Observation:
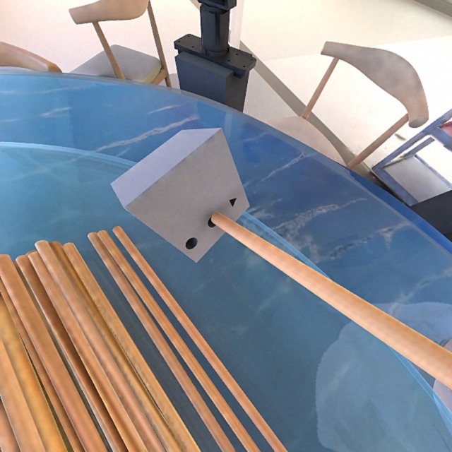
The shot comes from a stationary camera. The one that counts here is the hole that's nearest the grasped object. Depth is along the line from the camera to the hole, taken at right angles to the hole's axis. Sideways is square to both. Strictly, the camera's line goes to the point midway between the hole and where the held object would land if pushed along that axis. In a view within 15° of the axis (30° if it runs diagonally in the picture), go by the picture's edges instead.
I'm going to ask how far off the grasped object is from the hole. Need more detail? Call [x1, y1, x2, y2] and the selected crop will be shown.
[160, 170, 260, 270]
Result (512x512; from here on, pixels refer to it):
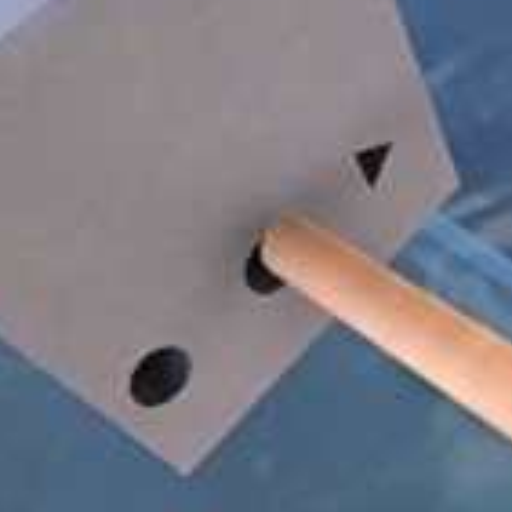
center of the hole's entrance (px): [271, 264]
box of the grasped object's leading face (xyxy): [259, 214, 308, 270]
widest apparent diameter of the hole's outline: 66 px
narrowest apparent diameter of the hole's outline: 47 px
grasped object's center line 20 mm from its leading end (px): [403, 319]
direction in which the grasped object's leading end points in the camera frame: [-0.64, -0.42, 0.64]
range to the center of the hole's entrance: 9.0 cm
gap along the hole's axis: 3 mm
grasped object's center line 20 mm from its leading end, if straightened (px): [404, 317]
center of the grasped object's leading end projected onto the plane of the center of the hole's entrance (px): [270, 234]
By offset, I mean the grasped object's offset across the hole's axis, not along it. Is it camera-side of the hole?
Yes.
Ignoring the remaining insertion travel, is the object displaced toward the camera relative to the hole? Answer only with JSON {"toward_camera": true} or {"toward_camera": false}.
{"toward_camera": true}
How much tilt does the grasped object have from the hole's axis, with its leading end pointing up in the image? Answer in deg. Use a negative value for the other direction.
1
